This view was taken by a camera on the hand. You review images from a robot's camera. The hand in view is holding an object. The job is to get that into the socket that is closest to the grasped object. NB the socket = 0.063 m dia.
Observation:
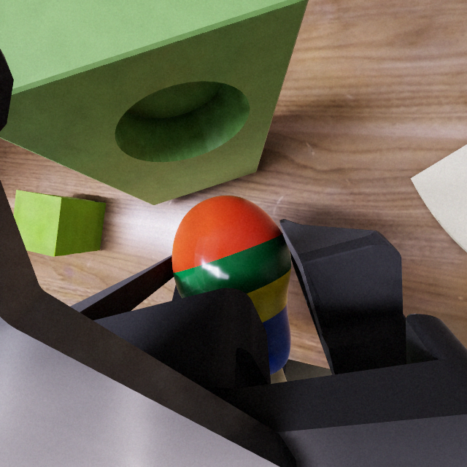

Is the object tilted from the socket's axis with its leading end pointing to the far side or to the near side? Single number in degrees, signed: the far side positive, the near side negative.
-1
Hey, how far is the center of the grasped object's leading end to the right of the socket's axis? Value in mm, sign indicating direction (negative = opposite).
+0.7
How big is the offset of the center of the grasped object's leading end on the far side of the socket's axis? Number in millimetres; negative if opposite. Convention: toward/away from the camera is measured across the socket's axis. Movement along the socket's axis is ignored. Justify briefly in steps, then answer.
Leading end at x=210, y=199, socket at x=186, y=131
Gap along the axis ≈ 31.5 mm
Pushed straight in, it lands at x=191, y=143
Its miss has a component of 12.6 px to the far side
Scale that way ≈ 0.97 px/mm
Offset = 12.6 / 0.97 = 13.0 mm
So: +13.0
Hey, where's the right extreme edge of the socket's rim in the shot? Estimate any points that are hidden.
x=249, y=112
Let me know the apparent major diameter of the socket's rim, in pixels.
138 px
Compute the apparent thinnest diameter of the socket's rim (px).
74 px
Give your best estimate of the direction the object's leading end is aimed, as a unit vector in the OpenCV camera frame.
[-0.33, -0.95, 0.02]
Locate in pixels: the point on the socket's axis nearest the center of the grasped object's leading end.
x=207, y=194
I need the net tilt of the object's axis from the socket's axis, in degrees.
1°
